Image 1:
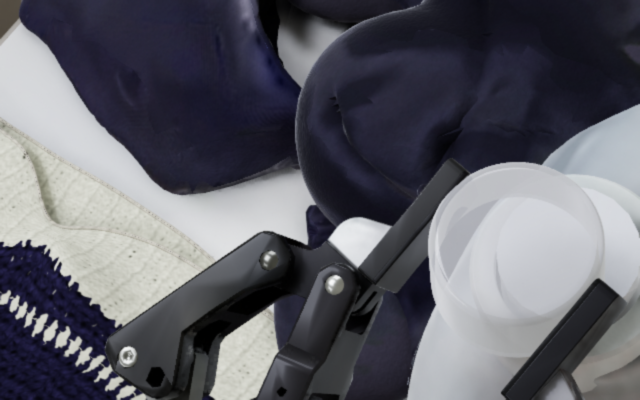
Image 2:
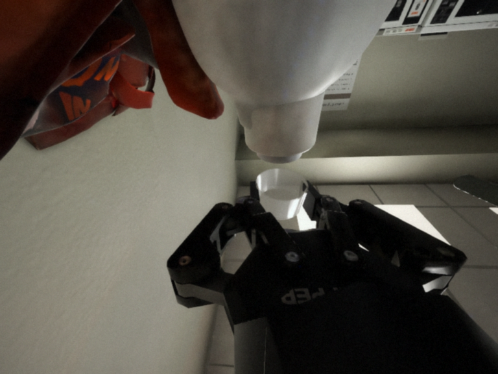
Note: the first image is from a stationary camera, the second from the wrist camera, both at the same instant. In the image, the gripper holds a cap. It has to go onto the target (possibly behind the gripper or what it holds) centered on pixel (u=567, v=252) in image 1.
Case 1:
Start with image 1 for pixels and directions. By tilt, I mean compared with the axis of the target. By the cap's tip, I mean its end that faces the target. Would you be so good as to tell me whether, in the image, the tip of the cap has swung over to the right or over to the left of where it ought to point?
It has swung 3° over to the left.
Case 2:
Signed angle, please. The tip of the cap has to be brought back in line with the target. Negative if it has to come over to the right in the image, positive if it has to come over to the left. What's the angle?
-3°
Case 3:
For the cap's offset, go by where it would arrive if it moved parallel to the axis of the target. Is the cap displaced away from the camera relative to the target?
No
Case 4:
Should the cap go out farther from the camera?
Yes
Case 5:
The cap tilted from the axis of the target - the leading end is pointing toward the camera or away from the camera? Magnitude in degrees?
2° away
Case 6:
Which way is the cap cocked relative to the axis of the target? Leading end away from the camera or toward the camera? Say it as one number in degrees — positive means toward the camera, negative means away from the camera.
-2
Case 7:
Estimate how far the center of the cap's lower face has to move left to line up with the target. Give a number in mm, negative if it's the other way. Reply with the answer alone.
-14.6
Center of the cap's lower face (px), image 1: (517, 273)
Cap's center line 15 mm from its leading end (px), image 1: (516, 255)
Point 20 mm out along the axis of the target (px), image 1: (564, 226)
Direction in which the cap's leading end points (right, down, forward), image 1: [0.14, 0.36, 0.92]
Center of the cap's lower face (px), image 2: (281, 182)
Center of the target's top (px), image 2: (278, 152)
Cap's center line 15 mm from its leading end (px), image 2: (279, 194)
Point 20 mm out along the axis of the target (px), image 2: (278, 170)
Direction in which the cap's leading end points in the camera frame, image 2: [0.00, -0.76, -0.65]
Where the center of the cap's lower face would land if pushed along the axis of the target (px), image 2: (282, 162)
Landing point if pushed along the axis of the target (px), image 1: (523, 298)
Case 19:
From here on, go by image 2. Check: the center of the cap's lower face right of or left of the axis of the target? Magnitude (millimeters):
3.9 mm right
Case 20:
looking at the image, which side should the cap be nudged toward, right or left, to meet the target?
left
